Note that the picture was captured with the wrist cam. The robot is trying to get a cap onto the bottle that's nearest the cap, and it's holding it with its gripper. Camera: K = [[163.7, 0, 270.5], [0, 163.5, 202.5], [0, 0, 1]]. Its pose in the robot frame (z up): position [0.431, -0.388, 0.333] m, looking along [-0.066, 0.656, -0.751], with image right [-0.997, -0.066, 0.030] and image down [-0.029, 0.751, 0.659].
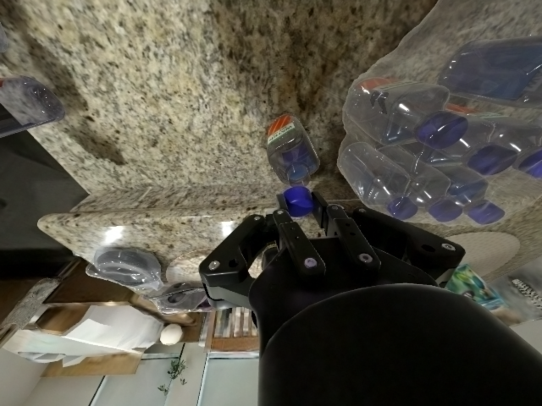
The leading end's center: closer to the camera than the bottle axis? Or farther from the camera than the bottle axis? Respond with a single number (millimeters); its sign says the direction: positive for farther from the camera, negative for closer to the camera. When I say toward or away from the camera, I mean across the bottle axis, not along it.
0
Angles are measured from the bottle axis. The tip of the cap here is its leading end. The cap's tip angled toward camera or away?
toward
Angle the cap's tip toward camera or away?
away
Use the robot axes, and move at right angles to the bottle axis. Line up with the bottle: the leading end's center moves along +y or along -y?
-y
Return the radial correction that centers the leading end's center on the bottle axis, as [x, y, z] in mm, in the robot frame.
[-7.4, -3.3, 0.0]
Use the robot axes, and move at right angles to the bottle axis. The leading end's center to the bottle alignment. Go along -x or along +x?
-x
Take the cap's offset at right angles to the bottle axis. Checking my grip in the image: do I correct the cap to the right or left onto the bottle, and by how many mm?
Right, 8 mm
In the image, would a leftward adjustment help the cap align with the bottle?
No
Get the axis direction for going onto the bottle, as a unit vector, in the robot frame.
[0.00, 0.00, -1.00]
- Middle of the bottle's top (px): (299,180)
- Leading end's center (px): (296,196)
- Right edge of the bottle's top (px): (310,176)
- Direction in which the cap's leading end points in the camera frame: [-0.07, -0.77, 0.63]
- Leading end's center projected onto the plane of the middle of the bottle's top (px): (292,182)
